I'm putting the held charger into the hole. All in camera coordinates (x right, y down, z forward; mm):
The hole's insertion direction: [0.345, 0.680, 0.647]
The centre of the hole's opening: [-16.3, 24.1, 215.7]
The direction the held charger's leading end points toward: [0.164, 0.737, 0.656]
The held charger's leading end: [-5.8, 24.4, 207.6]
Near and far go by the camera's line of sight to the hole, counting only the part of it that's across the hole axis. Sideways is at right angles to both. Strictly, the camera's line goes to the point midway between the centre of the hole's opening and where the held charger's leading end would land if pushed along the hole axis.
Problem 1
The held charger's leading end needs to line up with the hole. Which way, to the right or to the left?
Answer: left
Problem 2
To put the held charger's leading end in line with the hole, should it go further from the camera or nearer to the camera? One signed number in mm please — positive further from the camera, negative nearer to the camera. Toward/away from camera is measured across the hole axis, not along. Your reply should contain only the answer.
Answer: 10.5
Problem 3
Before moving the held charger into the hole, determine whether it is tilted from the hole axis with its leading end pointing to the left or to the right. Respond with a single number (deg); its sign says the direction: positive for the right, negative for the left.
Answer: -10
